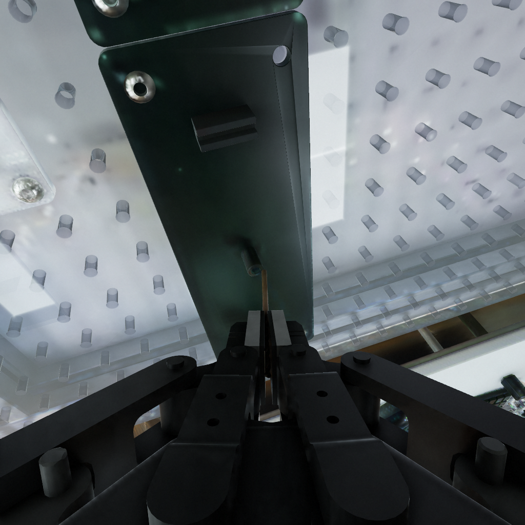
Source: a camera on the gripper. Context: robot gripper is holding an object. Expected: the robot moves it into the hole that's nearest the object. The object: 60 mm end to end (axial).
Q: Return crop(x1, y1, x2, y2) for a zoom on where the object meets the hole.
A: crop(230, 210, 330, 310)
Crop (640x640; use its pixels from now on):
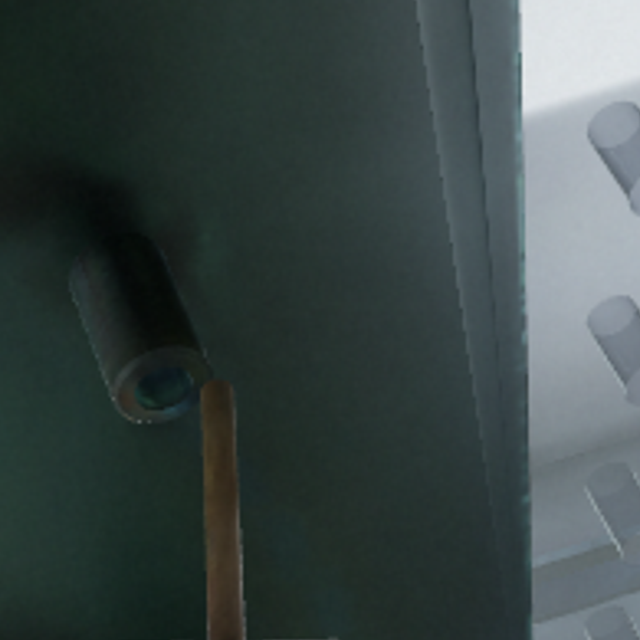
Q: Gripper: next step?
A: Tilt the object's tail end 13.4° right and 9.3° to the far side, pivoting on its leading end. Shift the object 4 mm left and 2 mm to the near side. Then guide it straight in.
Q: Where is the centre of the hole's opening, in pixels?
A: (163, 388)
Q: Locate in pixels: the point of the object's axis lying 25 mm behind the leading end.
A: (225, 624)
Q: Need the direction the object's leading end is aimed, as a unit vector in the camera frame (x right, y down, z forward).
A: [-0.02, -0.62, 0.78]
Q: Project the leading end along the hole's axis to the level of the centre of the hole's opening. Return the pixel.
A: (214, 383)
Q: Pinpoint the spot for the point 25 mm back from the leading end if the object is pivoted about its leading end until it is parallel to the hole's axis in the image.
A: (321, 634)
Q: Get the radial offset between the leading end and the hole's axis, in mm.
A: 4 mm
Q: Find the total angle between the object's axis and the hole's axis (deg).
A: 16.3°
